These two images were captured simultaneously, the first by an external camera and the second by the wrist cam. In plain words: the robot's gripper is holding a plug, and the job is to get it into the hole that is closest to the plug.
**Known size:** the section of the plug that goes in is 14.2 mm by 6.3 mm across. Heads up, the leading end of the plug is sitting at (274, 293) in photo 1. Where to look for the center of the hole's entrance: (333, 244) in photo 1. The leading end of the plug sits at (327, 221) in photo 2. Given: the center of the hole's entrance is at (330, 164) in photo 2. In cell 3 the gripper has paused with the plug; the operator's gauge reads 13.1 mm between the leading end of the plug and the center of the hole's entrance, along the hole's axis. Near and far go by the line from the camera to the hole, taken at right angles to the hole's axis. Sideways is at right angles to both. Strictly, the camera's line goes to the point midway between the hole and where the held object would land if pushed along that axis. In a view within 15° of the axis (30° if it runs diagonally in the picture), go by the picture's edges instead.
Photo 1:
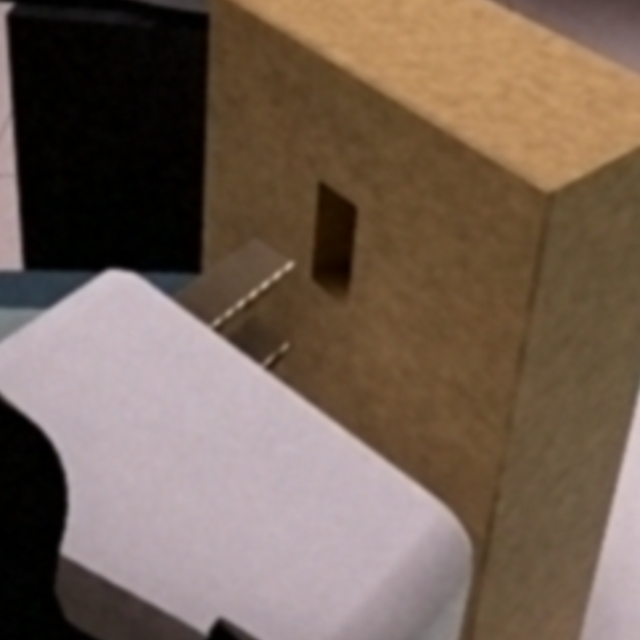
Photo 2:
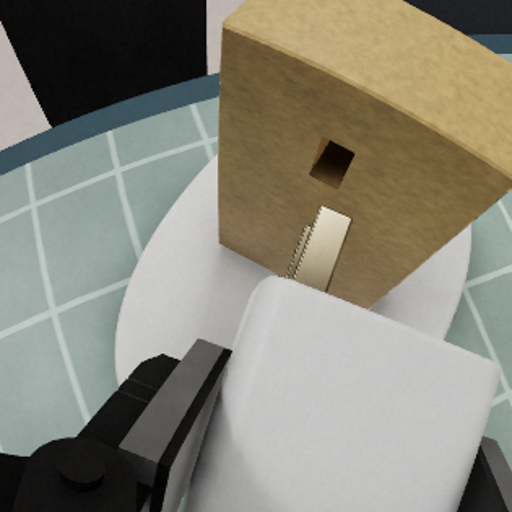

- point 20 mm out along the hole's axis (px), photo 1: (193, 311)
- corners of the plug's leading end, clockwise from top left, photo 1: (254, 233), (297, 262), (293, 351), (252, 322)
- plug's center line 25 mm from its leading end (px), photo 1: (89, 440)
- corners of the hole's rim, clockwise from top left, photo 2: (322, 136), (355, 153), (337, 190), (308, 174)
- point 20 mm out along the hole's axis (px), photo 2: (284, 242)
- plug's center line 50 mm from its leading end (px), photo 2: (236, 483)
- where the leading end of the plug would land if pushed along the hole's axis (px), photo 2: (355, 171)
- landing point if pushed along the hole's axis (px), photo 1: (363, 249)

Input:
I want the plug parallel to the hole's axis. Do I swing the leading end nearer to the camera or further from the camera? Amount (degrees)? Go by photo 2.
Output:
further, 7°

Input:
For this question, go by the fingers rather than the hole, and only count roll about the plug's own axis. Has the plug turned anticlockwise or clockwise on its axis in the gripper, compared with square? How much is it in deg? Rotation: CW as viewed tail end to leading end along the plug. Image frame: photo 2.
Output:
clockwise, 7°

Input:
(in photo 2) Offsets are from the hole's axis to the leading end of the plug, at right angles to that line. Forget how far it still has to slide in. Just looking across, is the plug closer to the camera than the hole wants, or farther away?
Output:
closer

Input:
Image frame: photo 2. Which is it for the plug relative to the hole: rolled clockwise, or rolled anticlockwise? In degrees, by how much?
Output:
clockwise, 6°

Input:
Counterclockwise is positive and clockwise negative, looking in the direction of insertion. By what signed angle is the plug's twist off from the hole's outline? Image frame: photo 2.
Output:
-6°

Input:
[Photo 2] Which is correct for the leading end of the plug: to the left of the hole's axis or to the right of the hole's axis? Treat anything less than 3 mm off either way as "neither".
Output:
right

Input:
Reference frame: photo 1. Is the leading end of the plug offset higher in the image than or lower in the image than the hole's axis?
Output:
lower

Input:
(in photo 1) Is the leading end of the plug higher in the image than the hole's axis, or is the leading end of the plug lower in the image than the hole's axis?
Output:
lower
